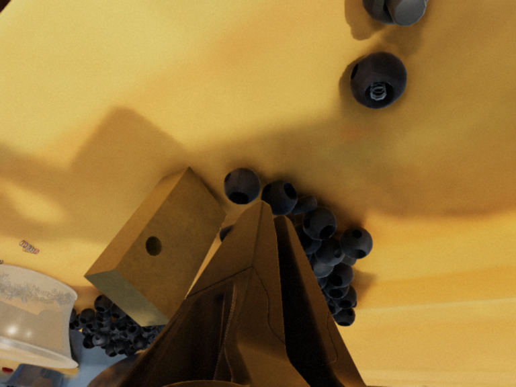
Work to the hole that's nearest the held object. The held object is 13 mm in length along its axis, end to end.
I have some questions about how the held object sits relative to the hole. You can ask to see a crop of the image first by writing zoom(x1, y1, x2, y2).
zoom(110, 180, 260, 330)
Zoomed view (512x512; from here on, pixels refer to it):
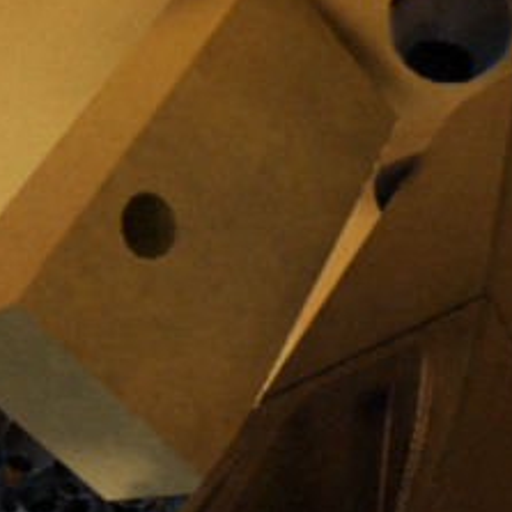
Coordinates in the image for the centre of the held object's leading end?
(394, 197)
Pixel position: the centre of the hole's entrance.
(149, 225)
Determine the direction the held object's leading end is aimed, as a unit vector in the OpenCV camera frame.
[-0.82, 0.34, 0.46]
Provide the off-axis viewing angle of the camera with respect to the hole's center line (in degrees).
40
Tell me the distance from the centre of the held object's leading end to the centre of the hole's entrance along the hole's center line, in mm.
35.3
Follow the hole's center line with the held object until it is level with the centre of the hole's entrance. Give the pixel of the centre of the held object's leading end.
(178, 248)
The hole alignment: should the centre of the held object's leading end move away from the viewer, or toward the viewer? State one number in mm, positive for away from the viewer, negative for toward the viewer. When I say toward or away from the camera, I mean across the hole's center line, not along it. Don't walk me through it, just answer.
-3.7
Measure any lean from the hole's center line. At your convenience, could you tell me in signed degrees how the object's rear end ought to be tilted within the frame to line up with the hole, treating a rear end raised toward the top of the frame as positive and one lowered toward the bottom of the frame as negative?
-5°
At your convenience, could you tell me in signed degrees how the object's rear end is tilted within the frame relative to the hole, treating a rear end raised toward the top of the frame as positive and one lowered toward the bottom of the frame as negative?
+5°
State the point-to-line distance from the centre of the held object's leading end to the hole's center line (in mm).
5.3
